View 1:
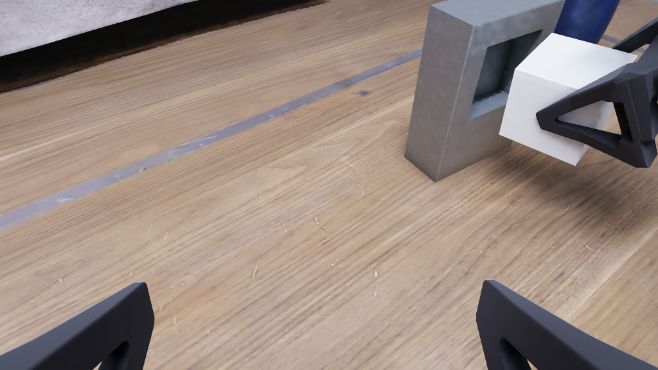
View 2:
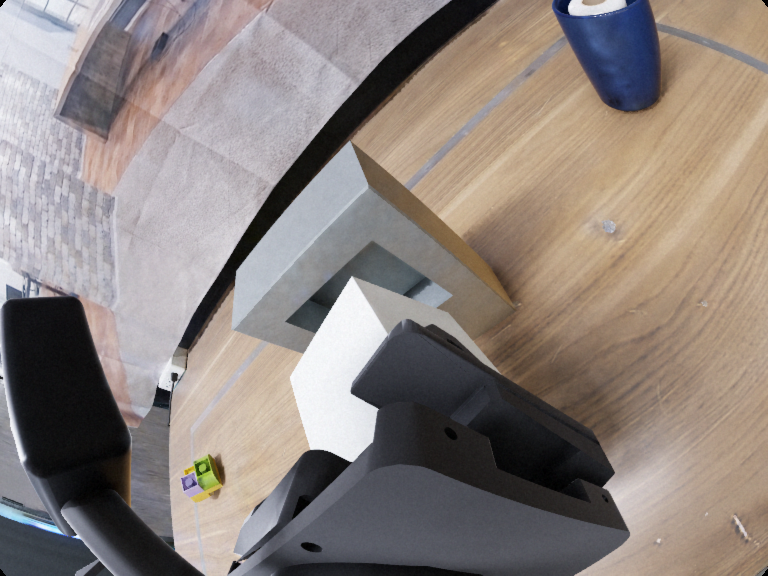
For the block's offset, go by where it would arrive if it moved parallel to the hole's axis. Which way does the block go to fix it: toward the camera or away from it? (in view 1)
Away from the camera, 5.1 mm.

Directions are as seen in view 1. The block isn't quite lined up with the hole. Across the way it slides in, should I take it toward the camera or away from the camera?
away

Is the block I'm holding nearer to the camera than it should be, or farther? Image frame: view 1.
It's nearer than it should be.

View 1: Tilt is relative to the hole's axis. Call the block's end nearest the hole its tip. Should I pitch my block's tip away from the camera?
Yes.

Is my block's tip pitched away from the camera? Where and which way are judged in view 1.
No.

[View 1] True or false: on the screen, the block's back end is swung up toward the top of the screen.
True

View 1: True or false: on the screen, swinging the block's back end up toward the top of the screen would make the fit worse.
True

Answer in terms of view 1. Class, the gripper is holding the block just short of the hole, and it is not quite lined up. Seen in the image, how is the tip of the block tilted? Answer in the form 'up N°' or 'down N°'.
down 9.1°

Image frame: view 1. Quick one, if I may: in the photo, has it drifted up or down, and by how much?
Up, 1.5 mm
